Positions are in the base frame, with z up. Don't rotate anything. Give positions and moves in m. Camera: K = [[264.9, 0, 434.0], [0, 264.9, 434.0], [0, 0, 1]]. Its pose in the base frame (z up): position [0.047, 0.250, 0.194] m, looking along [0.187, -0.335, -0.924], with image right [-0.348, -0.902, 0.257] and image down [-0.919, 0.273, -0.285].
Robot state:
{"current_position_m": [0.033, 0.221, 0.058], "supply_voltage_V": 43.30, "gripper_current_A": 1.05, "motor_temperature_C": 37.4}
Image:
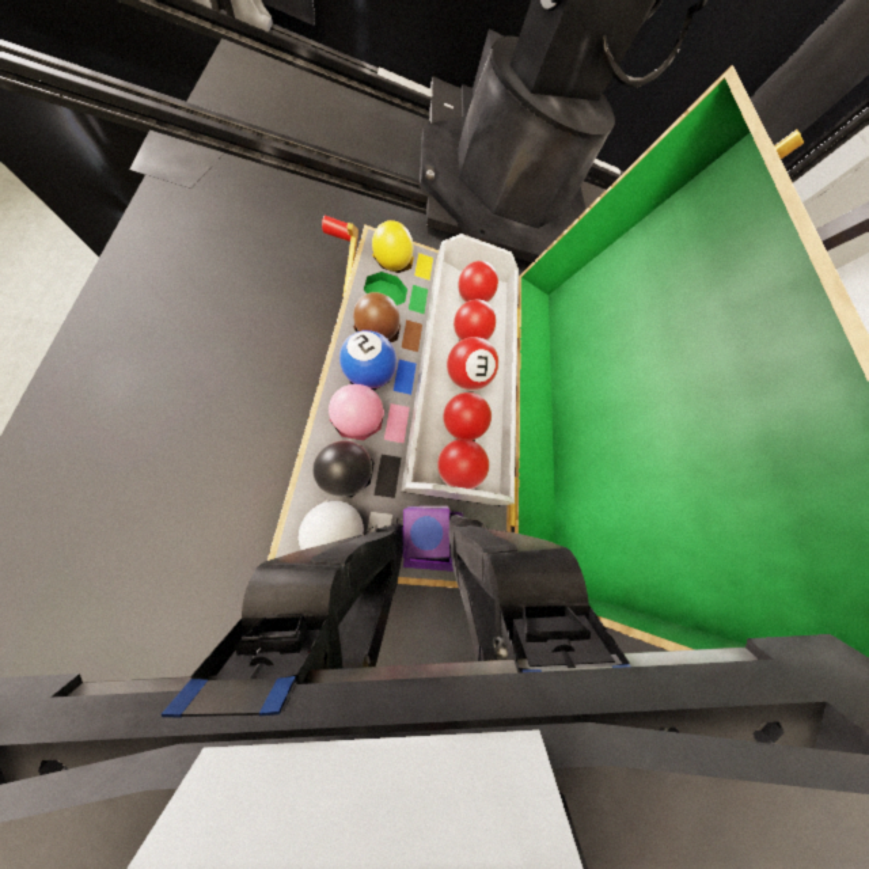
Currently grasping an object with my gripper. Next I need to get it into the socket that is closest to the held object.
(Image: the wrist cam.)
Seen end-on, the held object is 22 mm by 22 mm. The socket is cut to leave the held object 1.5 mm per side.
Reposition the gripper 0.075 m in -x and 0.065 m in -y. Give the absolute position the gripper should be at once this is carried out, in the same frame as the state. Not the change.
[-0.042, 0.156, 0.058]
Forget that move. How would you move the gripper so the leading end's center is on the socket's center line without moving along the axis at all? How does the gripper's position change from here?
[-0.008, -0.003, 0.000]
